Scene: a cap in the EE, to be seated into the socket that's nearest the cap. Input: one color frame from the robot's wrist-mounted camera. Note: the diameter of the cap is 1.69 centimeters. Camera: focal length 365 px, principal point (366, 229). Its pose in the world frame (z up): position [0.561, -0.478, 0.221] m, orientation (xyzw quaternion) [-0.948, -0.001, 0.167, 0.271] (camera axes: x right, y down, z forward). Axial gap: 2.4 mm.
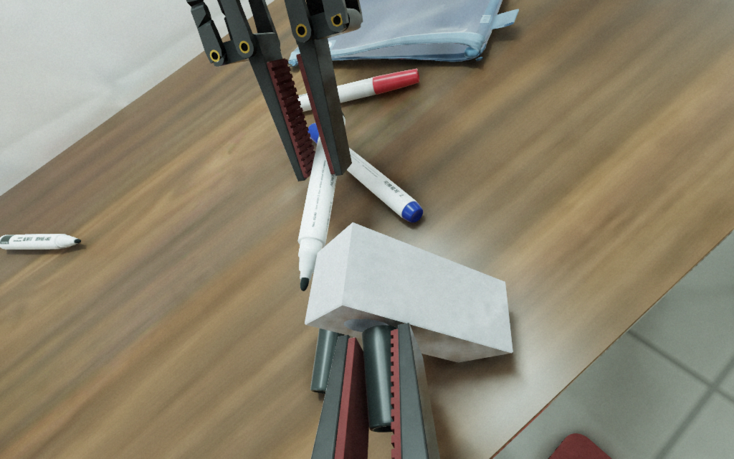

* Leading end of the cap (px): (380, 332)
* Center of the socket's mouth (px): (367, 326)
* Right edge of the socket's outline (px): (390, 328)
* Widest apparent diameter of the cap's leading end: 38 px
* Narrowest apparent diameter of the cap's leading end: 15 px
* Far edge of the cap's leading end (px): (380, 339)
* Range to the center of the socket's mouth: 16.8 cm
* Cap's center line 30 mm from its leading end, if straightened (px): (375, 408)
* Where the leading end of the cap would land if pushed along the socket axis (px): (381, 327)
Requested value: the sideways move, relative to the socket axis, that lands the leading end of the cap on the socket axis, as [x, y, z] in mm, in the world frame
[-6.1, 0.0, 1.5]
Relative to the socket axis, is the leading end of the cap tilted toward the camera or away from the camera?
Away
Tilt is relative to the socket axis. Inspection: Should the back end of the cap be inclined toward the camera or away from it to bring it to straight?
The back end should be inclined 7.1° away from the camera.
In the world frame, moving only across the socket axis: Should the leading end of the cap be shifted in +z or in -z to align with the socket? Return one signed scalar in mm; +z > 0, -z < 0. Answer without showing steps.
+1
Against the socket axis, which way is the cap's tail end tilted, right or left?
Right
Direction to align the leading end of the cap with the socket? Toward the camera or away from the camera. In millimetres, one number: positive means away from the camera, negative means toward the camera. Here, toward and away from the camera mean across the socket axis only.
+1
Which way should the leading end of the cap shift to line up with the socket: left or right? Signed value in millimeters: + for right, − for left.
-6
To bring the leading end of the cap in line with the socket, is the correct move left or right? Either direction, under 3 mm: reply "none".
Left
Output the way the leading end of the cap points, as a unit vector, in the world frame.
[-0.18, 0.98, -0.07]
